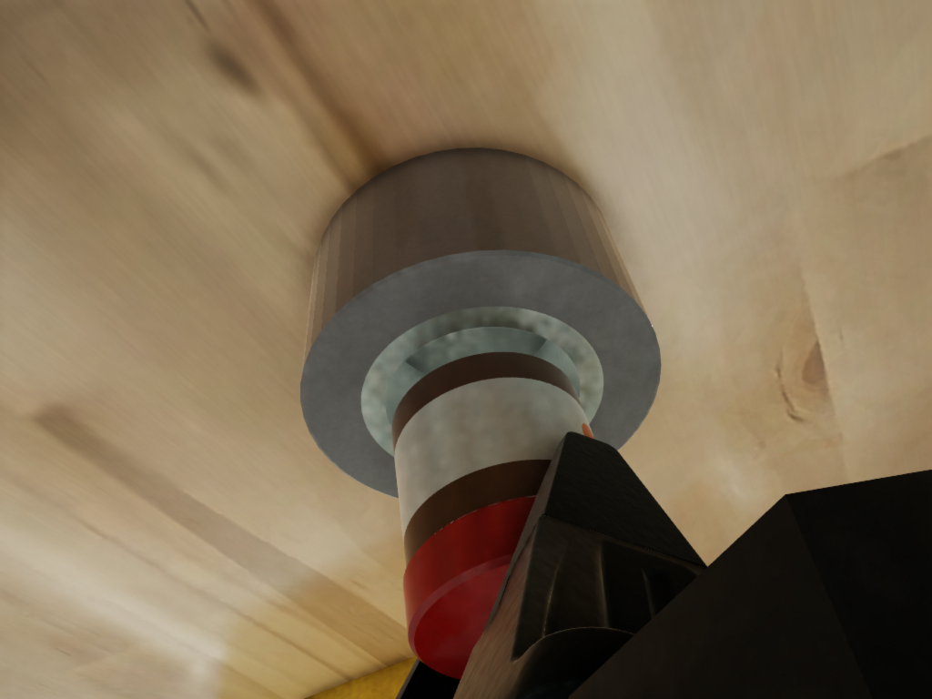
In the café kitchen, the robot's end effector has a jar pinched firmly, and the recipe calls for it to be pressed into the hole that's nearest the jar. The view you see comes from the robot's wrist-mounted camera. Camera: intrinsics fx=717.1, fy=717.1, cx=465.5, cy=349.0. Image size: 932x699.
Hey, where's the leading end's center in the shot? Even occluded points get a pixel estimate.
(484, 417)
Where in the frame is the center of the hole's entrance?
(483, 401)
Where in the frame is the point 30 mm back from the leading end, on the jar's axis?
(510, 523)
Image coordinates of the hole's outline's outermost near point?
(472, 328)
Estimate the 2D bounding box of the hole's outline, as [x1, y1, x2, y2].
[385, 326, 580, 464]
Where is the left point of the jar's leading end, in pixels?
(394, 435)
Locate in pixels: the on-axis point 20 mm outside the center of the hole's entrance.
(493, 467)
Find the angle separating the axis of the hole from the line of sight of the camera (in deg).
47°
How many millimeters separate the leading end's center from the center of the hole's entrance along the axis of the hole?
5.5 mm
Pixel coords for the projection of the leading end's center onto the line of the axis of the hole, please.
(486, 418)
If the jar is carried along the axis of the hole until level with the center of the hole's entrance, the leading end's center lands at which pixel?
(482, 400)
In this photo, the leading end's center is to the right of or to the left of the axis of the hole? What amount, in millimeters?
left, 0.2 mm
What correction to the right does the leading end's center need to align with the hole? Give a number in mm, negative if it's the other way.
0.2
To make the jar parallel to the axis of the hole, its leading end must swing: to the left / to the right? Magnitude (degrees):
right, 4°
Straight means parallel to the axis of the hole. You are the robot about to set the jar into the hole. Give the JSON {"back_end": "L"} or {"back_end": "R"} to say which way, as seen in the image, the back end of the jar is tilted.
{"back_end": "R"}
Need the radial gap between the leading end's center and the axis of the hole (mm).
0.5 mm
